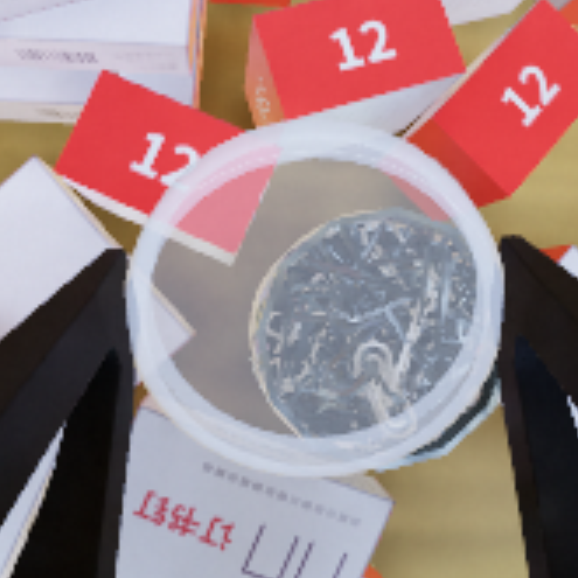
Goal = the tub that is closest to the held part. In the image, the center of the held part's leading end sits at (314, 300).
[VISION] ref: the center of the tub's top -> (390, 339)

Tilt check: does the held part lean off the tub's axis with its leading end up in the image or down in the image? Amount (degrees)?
up, 23.4°
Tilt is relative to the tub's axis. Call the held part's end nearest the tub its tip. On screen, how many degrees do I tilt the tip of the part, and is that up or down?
23.4°, down
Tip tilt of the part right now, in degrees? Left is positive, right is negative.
-5.0°
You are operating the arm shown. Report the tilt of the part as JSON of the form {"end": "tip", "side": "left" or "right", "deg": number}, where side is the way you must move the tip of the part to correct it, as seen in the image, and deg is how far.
{"end": "tip", "side": "left", "deg": 5.0}
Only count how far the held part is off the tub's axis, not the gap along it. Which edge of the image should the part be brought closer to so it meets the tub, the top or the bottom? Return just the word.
bottom
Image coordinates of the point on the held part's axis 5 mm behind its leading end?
(315, 314)
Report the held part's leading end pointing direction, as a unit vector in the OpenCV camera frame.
[0.04, -0.29, 0.96]
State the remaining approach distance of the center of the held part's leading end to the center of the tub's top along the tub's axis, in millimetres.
Can't tell exactly from nearly end-on: roughly 12 to 28 mm. A side view would help.
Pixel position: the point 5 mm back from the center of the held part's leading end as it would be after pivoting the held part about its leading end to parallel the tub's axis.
(318, 300)
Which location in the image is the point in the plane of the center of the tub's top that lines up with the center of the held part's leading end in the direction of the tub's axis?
(298, 299)
